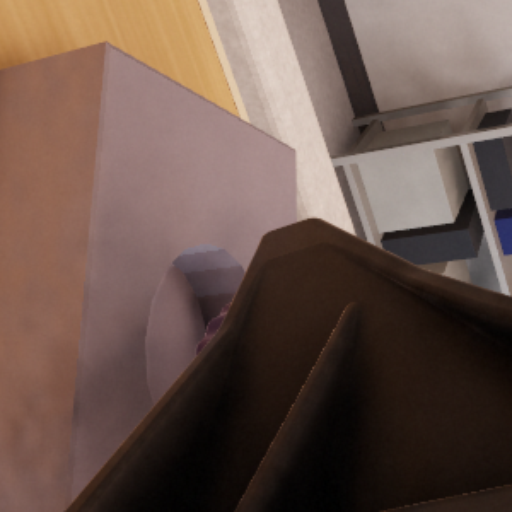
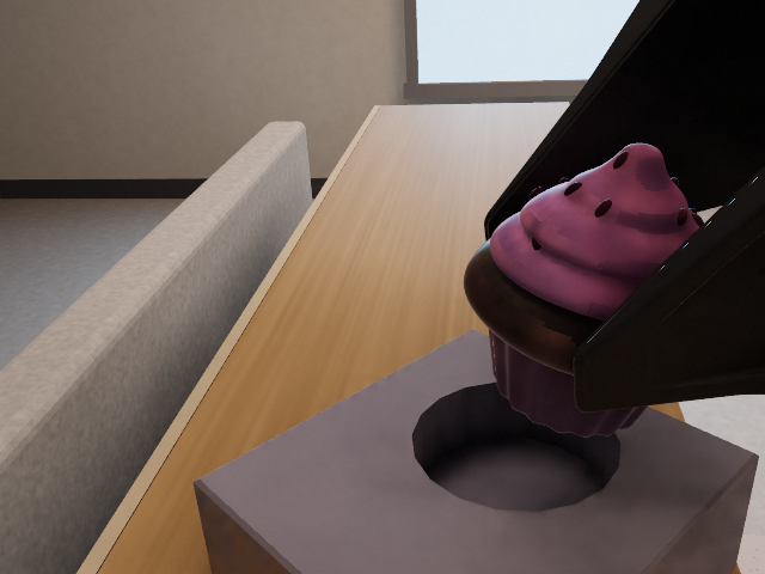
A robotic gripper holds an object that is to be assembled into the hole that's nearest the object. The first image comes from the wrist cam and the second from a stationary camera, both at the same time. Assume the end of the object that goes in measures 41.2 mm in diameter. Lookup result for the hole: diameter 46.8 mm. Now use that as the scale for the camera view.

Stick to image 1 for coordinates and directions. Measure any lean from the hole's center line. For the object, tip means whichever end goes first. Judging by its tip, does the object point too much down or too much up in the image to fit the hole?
up
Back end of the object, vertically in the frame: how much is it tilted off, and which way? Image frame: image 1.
3.6°, down
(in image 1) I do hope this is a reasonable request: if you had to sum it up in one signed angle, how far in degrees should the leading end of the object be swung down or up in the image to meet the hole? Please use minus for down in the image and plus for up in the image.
-3.6°
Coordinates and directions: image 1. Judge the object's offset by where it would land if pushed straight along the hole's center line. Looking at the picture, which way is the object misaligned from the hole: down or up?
Down
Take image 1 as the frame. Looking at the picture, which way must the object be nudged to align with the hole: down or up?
Up
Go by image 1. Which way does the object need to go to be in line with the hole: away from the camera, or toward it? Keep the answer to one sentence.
It needs to go away from the camera.
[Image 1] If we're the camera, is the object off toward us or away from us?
toward us
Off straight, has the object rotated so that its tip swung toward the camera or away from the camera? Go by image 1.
Away from the camera
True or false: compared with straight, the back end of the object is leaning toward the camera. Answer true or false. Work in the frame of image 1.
true
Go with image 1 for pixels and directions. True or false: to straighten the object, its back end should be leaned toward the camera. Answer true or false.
false
